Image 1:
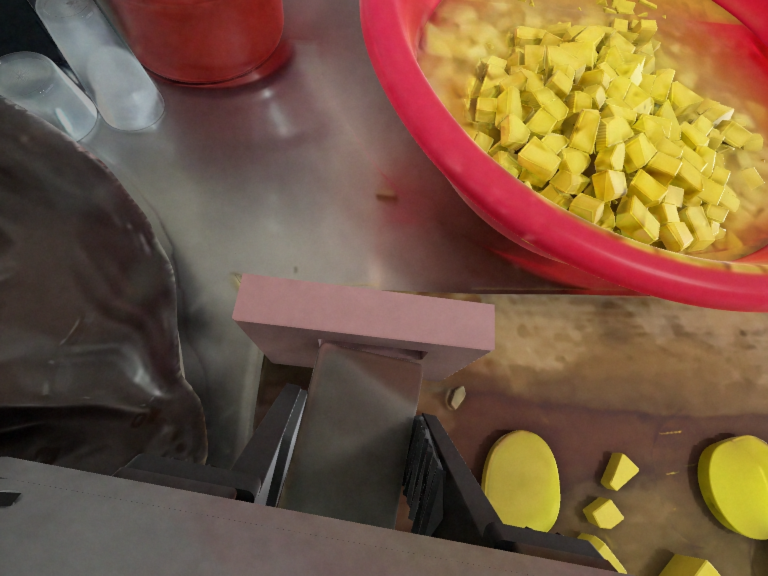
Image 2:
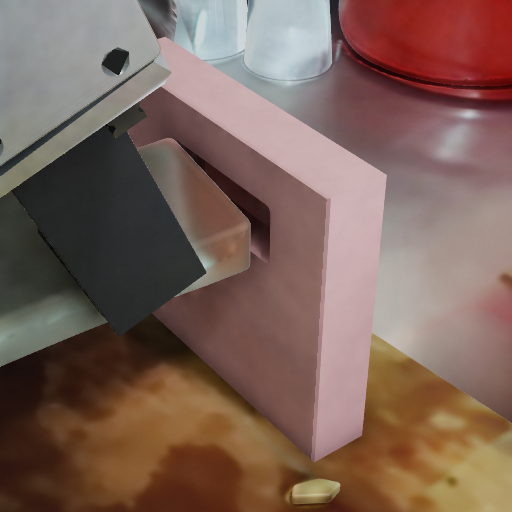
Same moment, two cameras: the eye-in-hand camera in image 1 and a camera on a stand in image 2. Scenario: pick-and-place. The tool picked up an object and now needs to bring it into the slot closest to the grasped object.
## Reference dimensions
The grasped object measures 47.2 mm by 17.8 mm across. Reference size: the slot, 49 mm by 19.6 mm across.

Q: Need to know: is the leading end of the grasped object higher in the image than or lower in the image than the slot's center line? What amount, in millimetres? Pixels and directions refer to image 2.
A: 1 mm higher
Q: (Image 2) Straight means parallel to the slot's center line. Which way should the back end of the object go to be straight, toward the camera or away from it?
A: Toward the camera, by 7°.
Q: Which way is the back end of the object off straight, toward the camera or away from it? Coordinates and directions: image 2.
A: Away from the camera, by 7°.
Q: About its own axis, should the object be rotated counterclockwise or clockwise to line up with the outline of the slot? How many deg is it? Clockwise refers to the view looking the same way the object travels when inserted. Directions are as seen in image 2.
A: 7° counterclockwise
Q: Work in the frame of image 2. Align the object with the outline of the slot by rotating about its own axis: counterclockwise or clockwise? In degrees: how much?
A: 7° counterclockwise
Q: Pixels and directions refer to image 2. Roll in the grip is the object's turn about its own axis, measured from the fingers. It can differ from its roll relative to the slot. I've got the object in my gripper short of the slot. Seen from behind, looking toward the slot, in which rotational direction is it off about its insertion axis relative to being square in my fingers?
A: Clockwise
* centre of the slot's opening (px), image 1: (372, 350)
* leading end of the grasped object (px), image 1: (371, 354)
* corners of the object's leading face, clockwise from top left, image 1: (323, 339), (425, 364), (414, 367), (320, 345)
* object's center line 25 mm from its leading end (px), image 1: (359, 411)
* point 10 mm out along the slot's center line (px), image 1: (370, 372)
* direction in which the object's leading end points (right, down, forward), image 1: [0.20, -0.93, 0.31]
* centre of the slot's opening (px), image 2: (219, 199)
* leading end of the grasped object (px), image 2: (212, 200)
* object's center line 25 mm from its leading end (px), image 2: (136, 228)
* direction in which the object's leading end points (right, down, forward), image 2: [0.85, -0.34, 0.39]
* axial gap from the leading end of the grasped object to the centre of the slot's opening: 2 mm
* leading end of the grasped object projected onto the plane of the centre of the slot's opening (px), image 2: (218, 197)
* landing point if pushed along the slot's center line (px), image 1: (372, 349)
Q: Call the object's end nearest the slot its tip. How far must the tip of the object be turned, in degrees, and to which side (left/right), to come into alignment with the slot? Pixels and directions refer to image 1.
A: 6 degrees, left
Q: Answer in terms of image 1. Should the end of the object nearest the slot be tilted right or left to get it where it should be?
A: left
